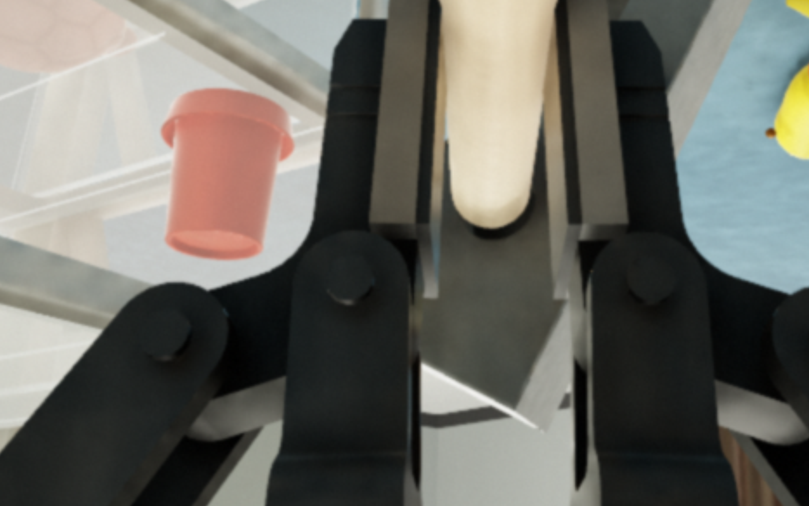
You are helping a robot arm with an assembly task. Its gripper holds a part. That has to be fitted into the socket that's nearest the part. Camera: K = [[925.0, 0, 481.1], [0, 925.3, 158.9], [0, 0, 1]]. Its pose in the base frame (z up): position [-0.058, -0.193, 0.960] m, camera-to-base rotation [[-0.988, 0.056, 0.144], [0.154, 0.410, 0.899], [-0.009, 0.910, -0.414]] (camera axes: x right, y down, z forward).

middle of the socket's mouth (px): (495, 201)
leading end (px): (490, 194)
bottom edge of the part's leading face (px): (490, 230)
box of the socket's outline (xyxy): [456, 164, 534, 239]
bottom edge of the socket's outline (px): (495, 239)
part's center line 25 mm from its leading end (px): (492, 142)
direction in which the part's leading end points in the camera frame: [0.00, 0.40, 0.92]
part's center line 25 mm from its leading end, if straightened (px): (453, 141)
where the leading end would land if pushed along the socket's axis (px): (495, 202)
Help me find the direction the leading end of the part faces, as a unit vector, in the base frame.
[0.16, 0.99, -0.02]
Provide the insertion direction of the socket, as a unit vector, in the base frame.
[-0.11, 0.99, 0.00]
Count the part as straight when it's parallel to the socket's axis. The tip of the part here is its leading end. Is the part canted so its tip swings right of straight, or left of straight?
Left
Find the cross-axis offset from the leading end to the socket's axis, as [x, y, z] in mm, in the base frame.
[0.0, 0.0, -0.2]
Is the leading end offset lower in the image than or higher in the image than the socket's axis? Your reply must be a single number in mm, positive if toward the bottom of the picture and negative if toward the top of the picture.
0
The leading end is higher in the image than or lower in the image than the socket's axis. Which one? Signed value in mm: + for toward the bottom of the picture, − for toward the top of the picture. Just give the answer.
0
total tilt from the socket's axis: 15.5°
